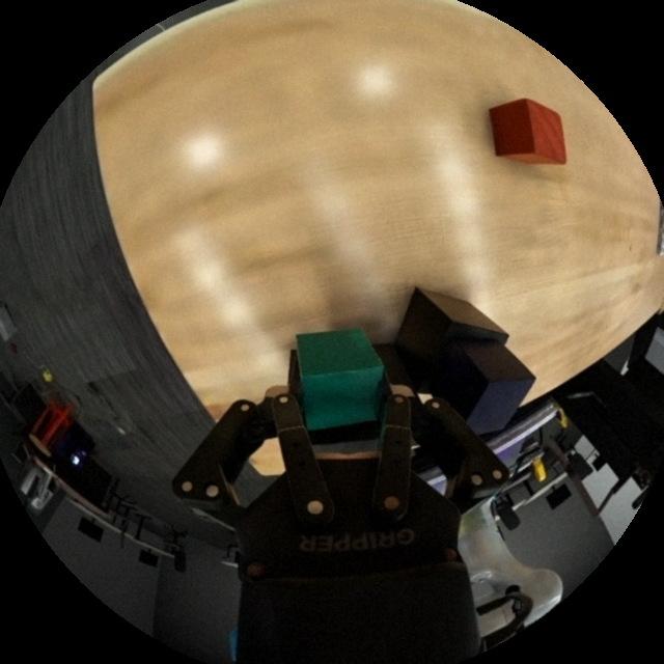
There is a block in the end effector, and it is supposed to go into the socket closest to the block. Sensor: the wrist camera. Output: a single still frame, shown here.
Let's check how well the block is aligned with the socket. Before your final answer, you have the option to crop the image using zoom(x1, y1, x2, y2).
zoom(230, 280, 440, 490)
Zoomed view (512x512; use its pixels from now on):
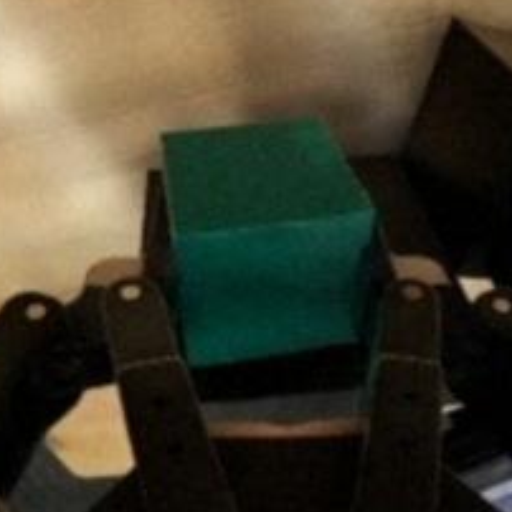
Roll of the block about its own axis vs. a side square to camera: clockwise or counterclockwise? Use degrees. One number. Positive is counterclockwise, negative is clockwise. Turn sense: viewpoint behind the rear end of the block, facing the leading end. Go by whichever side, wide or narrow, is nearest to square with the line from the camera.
+12
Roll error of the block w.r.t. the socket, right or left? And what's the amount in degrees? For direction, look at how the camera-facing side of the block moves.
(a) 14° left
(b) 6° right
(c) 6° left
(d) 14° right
b
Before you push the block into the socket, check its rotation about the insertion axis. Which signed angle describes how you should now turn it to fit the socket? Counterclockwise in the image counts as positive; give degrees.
-6°
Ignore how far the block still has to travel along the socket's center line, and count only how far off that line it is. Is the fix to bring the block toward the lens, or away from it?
Away from the lens, 3.2 mm.
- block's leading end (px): (258, 300)
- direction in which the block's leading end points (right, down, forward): [0.01, 0.87, 0.49]
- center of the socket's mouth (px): (326, 298)
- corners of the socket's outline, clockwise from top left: (239, 253), (383, 240), (426, 347), (253, 368)
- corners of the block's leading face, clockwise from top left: (172, 259), (314, 241), (358, 344), (188, 371)
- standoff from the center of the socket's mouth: 1.7 mm
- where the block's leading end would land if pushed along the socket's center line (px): (258, 304)
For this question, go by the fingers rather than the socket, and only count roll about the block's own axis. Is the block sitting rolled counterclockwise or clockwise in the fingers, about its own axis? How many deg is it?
9° counterclockwise
